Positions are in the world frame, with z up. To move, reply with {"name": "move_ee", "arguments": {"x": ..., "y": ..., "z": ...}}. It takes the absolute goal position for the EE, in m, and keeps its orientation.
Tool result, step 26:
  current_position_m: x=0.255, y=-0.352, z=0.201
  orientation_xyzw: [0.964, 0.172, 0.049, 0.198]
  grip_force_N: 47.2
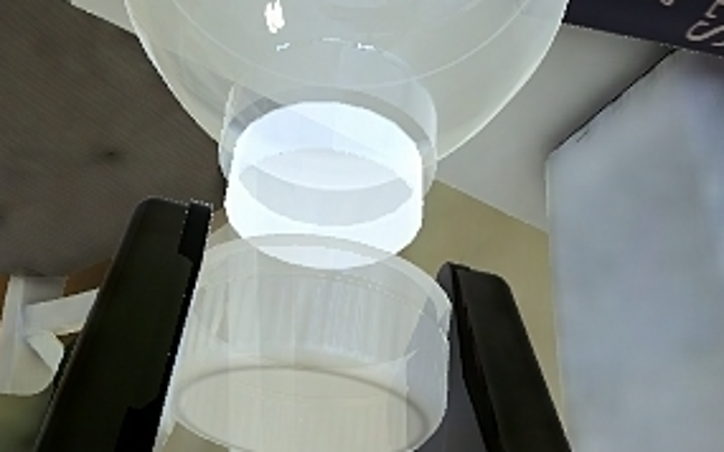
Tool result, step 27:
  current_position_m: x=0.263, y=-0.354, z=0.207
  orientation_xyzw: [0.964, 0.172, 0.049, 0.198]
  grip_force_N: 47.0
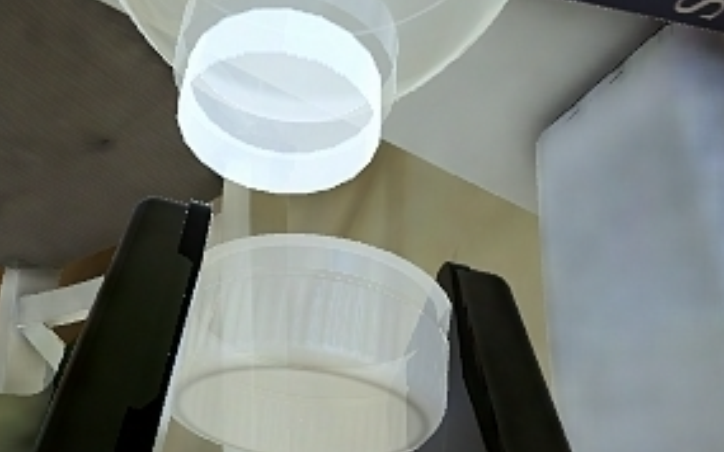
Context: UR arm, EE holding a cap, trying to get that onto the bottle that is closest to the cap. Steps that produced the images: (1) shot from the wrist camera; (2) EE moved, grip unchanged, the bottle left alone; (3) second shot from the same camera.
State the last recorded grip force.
47.0 N
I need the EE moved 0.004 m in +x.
{"name": "move_ee", "arguments": {"x": 0.267, "y": -0.354, "z": 0.207}}
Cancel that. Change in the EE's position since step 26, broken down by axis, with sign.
x=0.008, y=-0.002, z=0.006
